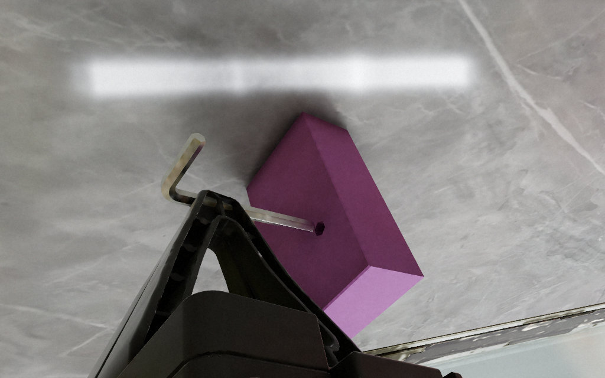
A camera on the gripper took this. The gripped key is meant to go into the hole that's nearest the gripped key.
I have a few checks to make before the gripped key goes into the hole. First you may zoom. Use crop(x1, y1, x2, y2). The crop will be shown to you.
crop(240, 170, 350, 280)
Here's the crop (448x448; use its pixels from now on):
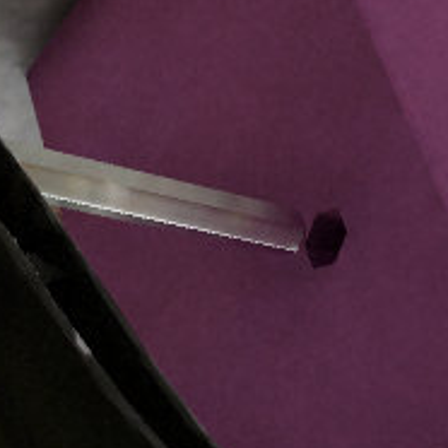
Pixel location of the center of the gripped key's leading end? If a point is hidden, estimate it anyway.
[293, 233]
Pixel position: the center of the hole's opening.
[325, 238]
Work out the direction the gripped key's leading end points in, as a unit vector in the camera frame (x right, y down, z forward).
[0.74, 0.23, 0.63]
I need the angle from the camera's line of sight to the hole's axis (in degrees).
52
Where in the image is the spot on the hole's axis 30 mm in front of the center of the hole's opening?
[50, 171]
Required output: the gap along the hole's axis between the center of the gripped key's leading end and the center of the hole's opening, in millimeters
4
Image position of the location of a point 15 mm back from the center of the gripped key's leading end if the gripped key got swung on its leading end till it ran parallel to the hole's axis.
[159, 201]
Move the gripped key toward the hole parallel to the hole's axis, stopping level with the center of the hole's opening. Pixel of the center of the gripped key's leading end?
[323, 240]
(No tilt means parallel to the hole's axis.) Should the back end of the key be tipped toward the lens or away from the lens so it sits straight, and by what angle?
Away from the lens, 5°
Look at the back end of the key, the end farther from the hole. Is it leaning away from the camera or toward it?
Toward it
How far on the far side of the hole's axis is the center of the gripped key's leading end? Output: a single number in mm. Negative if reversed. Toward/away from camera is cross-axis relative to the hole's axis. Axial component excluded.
0
